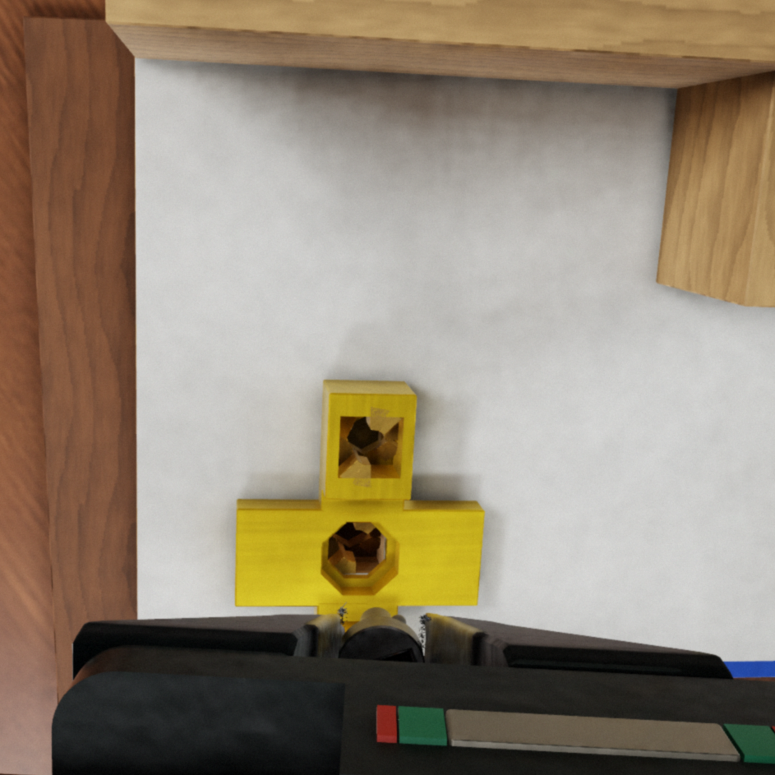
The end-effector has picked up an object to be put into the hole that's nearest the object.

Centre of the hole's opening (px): x=360, y=558
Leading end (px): x=375, y=619
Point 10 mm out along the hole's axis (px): x=367, y=578
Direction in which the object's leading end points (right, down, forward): [-0.02, -0.25, 0.97]
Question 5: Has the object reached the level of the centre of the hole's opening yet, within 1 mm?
No
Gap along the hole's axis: 15.7 mm
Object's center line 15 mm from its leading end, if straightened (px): x=388, y=656
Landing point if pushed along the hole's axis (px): x=364, y=585
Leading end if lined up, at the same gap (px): x=371, y=590
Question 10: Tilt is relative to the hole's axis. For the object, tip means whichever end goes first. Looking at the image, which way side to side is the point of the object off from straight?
Right
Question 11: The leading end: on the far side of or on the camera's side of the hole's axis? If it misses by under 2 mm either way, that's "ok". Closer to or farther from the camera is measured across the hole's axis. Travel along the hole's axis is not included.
Far side
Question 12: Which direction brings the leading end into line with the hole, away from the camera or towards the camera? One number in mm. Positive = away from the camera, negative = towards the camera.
-5.6
